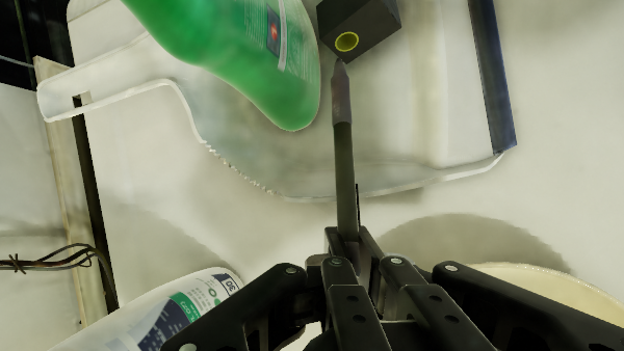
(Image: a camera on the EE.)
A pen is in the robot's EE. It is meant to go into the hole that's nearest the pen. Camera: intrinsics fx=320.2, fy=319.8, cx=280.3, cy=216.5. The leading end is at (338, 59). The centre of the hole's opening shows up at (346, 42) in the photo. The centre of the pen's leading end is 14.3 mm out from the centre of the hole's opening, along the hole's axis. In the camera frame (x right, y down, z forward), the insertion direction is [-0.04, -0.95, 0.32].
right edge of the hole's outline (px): (356, 39)
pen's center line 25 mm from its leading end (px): (340, 93)
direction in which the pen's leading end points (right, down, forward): [0.02, -0.94, 0.33]
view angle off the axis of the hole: 44°
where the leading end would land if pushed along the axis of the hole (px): (336, 41)
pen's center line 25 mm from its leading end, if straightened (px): (343, 93)
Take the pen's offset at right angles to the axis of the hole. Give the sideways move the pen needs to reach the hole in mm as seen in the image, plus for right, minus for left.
+6.2 mm
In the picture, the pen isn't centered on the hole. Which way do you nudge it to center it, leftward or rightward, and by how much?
Rightward, 6.2 mm
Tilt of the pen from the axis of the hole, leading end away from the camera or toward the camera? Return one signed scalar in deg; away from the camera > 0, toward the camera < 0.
1
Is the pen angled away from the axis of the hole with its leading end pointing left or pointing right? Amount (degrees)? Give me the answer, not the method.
right, 3°
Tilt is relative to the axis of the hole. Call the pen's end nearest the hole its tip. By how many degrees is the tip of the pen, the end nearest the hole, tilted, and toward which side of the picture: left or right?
3° to the right
